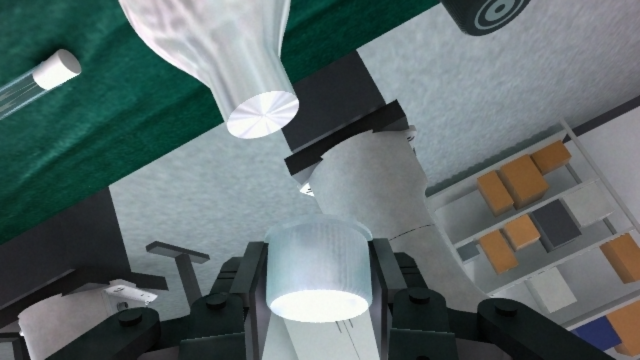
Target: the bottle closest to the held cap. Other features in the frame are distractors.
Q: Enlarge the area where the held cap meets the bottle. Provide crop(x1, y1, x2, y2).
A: crop(120, 50, 430, 360)
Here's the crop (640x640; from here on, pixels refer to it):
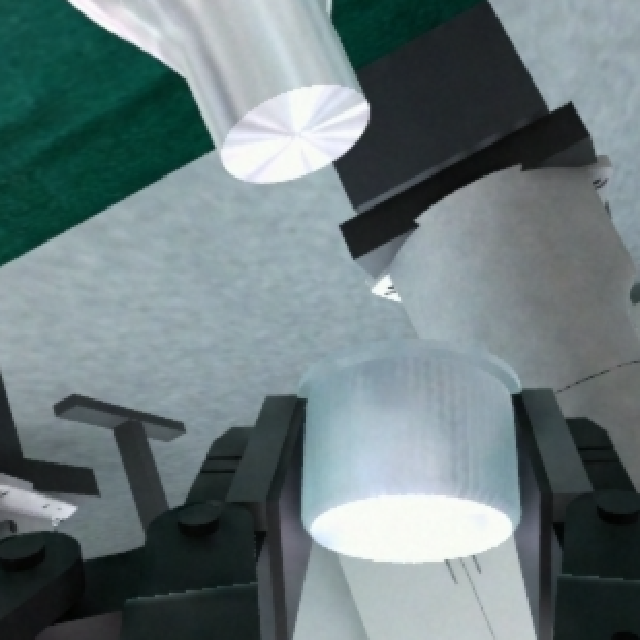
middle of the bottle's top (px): (297, 137)
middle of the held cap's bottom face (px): (409, 393)
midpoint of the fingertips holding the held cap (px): (411, 465)
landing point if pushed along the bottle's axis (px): (306, 157)
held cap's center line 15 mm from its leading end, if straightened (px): (448, 482)
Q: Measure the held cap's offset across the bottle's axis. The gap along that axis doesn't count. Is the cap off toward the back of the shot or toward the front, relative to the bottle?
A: Toward the back
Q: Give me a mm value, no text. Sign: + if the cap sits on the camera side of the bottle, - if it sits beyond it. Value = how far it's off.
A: -7.3
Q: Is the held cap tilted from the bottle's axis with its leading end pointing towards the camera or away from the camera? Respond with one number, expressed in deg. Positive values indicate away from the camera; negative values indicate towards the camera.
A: 14
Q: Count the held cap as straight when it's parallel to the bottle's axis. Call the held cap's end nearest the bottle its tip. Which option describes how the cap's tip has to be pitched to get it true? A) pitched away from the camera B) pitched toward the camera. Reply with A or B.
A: B
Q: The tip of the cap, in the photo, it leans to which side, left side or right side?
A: right
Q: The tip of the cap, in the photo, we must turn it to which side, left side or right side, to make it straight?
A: left
